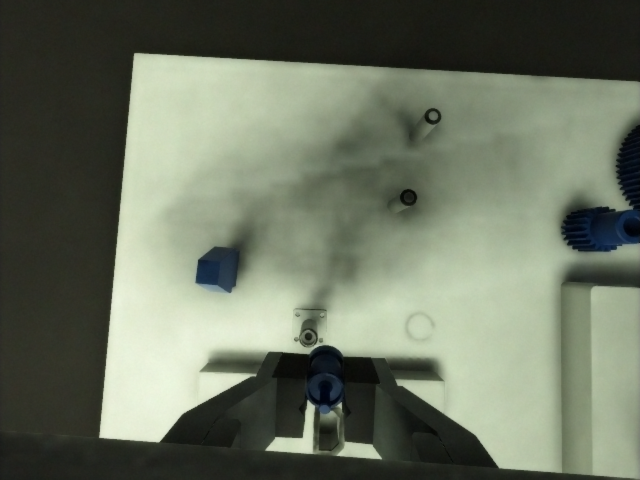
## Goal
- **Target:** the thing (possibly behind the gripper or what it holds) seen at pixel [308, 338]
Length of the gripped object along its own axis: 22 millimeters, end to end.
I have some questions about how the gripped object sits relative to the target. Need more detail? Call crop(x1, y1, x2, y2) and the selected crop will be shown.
crop(290, 300, 420, 430)
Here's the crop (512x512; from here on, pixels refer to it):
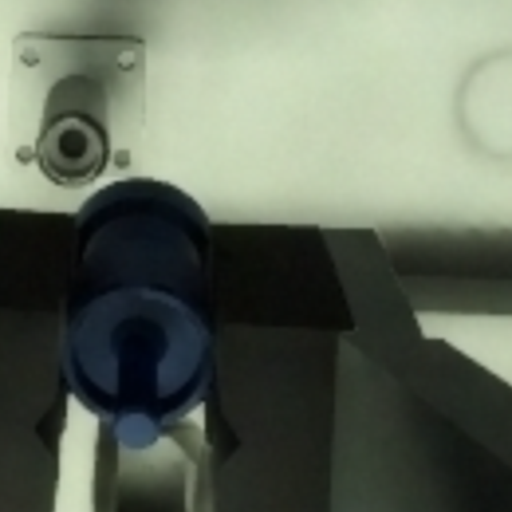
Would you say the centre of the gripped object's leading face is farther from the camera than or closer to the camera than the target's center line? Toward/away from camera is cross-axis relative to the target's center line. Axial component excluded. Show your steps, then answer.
Leading end at [141, 243], target at [72, 151]
Gap along the axis ≈ 10.7 mm
Pushed straight on, it lands at [137, 198]
Its miss has a component of 47.5 px farther from the camera
Scale that way ≈ 9.13 px/mm
Offset = 47.5 / 9.13 = 5.2 mm
So: Farther
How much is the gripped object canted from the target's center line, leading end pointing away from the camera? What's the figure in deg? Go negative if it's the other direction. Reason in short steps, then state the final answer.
If it were straight, the gripped object would be seen about 25° from end-on
It's seen about 34° from end-on
Its rear end leans 34 - 25 = 9° farther from the camera, so its leading end points closer to the camera
So: -9
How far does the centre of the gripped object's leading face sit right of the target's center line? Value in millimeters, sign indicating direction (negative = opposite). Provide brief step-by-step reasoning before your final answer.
Leading end at [141, 243], target at [72, 151]
Gap along the axis ≈ 10.7 mm
Pushed straight on, it lands at [137, 198]
Its miss has a component of 65.3 px right
Scale that way ≈ 8.94 px/mm
Offset = 65.3 / 8.94 = 7.3 mm
So: 7.3
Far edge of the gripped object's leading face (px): [142, 312]
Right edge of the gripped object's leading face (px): [215, 245]
